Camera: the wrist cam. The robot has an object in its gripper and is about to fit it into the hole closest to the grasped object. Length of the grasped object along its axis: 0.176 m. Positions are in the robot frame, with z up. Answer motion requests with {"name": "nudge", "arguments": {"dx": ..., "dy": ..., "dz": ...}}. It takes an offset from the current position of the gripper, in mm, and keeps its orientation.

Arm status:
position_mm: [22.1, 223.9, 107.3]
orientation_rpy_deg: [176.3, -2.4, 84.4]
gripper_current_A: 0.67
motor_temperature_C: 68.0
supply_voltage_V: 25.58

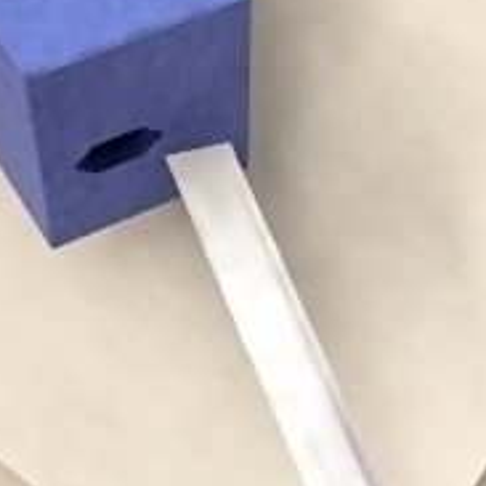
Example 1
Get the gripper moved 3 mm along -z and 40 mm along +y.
{"name": "nudge", "arguments": {"dx": 0.0, "dy": 40.0, "dz": -3.0}}

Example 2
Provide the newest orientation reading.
[176.3, -2.4, 84.4]
